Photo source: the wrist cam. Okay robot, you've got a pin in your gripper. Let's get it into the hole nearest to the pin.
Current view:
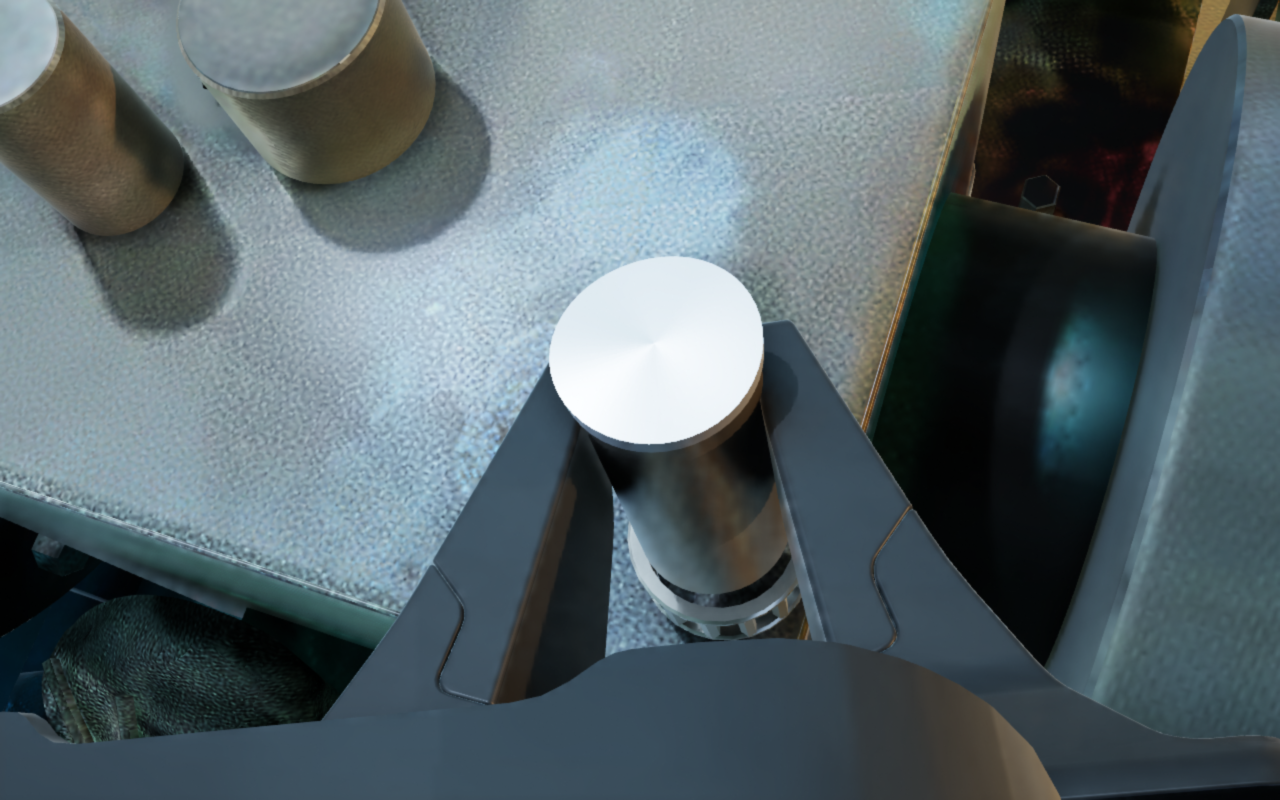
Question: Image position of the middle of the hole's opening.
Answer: (718, 531)
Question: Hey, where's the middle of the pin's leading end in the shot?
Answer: (715, 522)
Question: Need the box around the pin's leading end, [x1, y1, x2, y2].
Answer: [639, 453, 791, 595]
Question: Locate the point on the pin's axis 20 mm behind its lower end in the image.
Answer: (692, 456)
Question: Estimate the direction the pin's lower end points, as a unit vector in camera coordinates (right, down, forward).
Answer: [0.18, 0.47, 0.87]
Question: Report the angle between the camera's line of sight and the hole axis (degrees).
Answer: 15
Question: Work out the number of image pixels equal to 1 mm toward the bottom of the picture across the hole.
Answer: 7.3
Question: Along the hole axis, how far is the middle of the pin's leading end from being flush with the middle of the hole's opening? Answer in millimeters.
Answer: Can't tell exactly from nearly end-on: roughly 0 to 15 mm. A look from the side would settle it.
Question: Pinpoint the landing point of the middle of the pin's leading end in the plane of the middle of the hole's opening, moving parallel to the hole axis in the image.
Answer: (718, 533)
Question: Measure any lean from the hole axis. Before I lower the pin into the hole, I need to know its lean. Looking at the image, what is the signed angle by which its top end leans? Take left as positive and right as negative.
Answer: 3°
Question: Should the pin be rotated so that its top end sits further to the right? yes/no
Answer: yes
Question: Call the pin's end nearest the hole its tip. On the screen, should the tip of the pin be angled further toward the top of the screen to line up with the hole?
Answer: Yes
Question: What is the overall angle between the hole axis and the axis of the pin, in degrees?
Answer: 9
